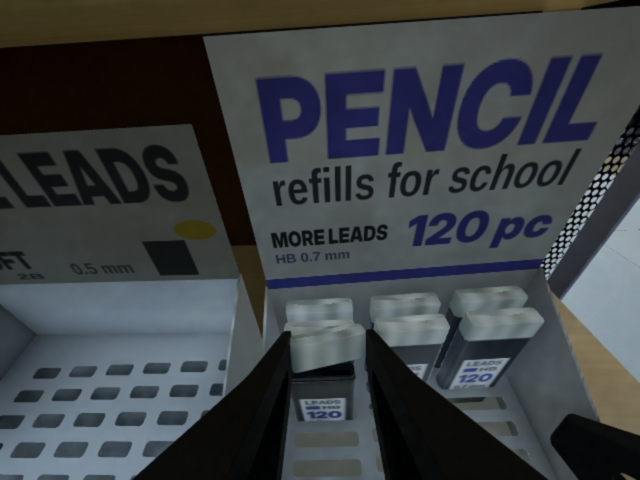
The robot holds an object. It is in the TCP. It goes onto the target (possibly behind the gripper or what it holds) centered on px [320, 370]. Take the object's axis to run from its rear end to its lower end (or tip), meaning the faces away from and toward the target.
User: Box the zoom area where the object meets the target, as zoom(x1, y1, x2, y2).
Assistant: zoom(220, 270, 400, 450)
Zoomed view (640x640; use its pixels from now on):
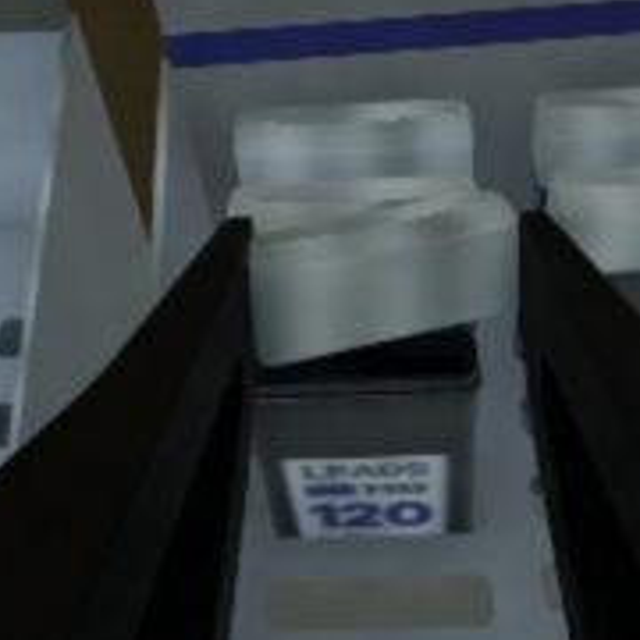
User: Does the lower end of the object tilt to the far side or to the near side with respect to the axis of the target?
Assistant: near side
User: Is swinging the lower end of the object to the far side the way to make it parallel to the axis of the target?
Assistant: yes
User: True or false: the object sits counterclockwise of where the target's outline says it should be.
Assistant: True.
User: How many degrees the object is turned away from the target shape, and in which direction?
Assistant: 16° counterclockwise
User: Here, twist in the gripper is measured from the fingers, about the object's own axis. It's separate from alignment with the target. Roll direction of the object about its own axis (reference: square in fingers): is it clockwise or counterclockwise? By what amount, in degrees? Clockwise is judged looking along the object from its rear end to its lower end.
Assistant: 16 degrees counterclockwise
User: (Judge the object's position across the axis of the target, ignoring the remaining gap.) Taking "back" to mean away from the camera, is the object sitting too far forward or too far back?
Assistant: too far forward
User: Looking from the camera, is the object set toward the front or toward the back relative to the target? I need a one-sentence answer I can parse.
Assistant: It is set toward the front.
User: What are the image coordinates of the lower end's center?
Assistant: (387,316)
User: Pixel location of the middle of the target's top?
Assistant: (356,356)
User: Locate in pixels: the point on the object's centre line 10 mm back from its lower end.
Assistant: (384,242)
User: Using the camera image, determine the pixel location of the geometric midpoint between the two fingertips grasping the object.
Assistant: (386,253)
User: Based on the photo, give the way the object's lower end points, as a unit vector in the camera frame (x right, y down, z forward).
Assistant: [0.04, 0.97, 0.22]
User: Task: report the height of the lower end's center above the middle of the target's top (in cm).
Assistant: 1.22
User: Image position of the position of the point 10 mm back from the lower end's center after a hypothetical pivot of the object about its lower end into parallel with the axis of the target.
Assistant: (385,270)
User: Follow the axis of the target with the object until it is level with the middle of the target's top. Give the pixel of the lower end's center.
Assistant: (390,367)
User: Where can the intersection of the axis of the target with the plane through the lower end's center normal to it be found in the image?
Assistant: (351,305)
